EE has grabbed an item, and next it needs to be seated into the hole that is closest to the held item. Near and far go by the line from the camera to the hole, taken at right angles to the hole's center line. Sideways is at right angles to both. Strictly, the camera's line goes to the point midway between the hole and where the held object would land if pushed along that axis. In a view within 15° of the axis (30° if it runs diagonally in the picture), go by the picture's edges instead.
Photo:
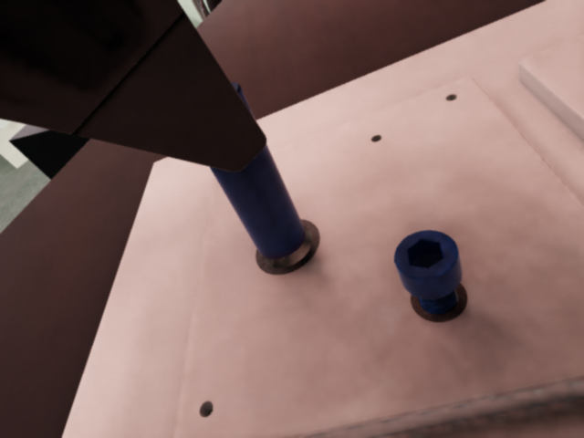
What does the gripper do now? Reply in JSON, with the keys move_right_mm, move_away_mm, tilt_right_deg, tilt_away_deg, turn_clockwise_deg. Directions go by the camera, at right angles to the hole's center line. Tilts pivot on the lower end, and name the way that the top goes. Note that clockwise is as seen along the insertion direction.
{"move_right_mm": 0.5, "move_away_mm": 0.1, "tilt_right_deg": -5, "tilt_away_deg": -2, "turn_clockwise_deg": 0}
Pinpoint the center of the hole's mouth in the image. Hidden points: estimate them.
[287, 245]
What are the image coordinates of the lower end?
[282, 240]
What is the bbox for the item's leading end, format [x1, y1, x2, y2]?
[258, 222, 306, 260]
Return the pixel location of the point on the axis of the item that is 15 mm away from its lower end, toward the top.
[263, 205]
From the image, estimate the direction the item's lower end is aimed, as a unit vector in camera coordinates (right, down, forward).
[0.33, 0.71, 0.62]
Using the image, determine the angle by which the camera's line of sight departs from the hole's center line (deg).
46
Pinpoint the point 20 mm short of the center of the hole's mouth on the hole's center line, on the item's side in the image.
[259, 202]
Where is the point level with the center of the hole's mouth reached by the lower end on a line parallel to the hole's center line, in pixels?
[286, 246]
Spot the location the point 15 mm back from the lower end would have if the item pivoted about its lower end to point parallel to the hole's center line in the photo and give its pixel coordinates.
[260, 208]
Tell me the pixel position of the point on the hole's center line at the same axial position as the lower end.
[283, 239]
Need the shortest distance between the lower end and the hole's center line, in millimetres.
0.5
